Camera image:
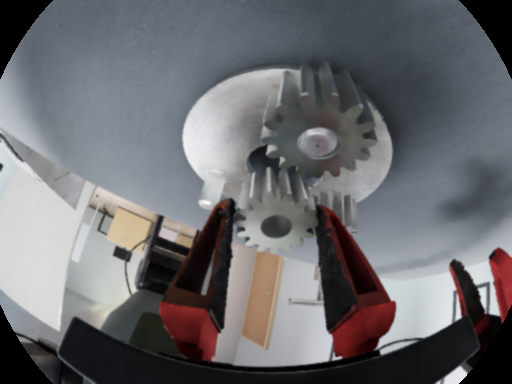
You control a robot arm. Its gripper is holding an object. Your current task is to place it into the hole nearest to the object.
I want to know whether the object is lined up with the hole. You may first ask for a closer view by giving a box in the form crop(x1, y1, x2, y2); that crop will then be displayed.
crop(190, 120, 340, 270)
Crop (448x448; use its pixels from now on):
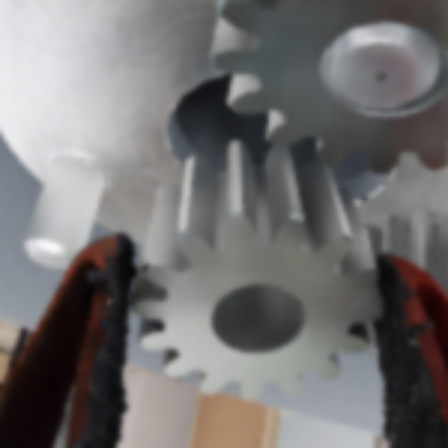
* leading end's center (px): (253, 235)
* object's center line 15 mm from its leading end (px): (256, 282)
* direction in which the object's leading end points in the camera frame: [0.04, -0.54, 0.84]
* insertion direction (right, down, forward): [0.18, -0.86, 0.48]
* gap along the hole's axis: 20.5 mm
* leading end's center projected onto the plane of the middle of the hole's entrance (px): (265, 152)
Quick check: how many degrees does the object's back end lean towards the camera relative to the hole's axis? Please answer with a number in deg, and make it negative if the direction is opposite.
28
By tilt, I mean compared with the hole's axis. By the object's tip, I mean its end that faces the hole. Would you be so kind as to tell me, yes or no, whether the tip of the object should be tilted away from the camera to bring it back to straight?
No
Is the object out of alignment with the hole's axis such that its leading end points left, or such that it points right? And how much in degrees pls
7° left
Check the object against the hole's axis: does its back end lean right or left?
right
